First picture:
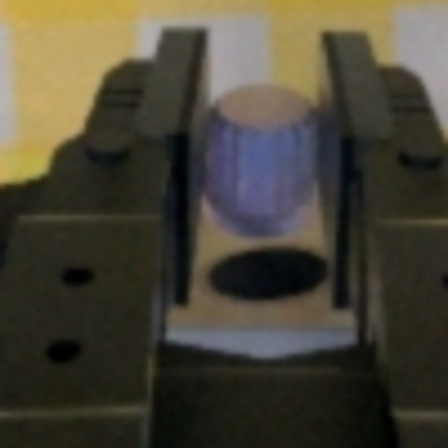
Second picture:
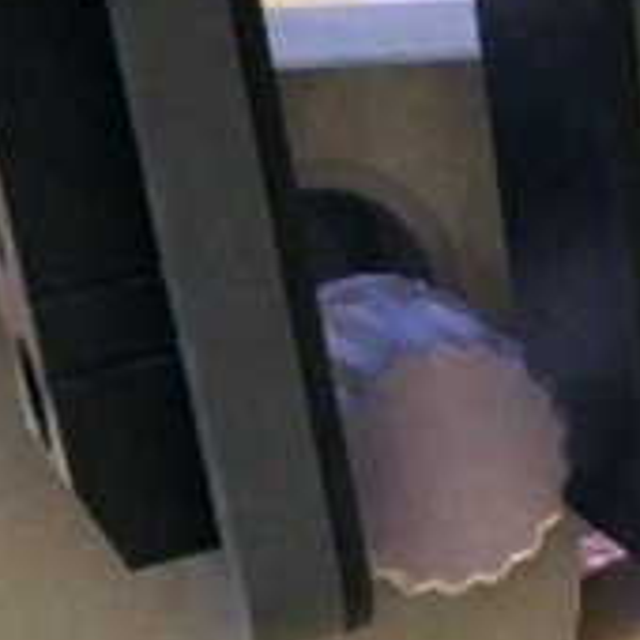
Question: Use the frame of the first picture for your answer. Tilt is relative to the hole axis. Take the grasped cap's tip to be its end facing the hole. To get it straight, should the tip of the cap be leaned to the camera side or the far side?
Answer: Lean it 13° to the camera side.
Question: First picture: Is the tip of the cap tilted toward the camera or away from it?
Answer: away
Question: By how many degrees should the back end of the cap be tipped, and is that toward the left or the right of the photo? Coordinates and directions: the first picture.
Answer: 4°, toward the left.
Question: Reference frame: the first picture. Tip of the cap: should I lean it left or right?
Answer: Right.
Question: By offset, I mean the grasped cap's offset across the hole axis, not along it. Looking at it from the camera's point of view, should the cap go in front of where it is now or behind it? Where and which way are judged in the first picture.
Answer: front
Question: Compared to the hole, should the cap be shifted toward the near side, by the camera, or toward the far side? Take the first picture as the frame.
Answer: Toward the near side, 2.7 mm.
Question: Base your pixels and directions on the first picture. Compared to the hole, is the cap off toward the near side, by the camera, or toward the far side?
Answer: Toward the far side, 2.7 mm.
